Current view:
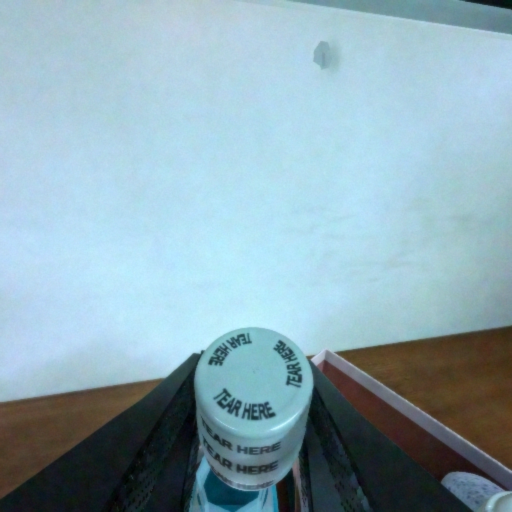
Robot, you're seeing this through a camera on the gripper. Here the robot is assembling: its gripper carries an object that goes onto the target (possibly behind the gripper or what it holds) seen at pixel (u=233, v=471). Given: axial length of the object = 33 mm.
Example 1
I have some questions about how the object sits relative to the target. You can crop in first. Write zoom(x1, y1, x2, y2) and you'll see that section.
zoom(130, 262, 380, 512)
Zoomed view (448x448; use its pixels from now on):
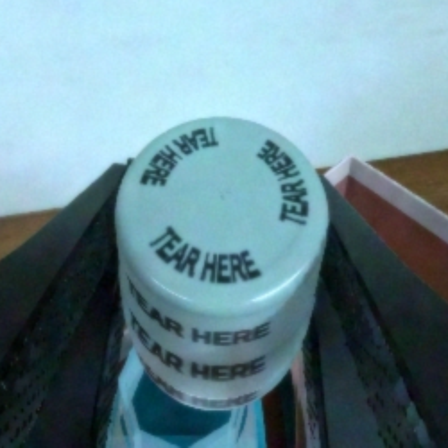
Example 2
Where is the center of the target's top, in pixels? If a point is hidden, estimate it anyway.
(184, 374)
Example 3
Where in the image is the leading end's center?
(216, 301)
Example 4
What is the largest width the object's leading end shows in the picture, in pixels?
194
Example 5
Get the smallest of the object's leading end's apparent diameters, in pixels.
175
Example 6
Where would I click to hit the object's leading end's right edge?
(303, 300)
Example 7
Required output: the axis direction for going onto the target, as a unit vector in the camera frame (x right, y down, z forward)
[-0.03, 0.91, 0.42]
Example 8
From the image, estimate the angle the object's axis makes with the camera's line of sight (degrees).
23.8
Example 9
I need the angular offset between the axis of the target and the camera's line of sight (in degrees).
26.2
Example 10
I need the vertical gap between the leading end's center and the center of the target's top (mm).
24.2
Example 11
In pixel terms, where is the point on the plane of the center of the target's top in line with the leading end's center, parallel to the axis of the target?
(213, 376)
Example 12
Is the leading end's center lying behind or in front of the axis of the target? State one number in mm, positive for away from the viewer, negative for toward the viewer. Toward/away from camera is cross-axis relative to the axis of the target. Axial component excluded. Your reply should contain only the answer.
-0.3
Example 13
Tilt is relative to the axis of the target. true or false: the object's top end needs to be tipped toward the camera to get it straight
false
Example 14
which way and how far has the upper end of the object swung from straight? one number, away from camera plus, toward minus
-8.1°
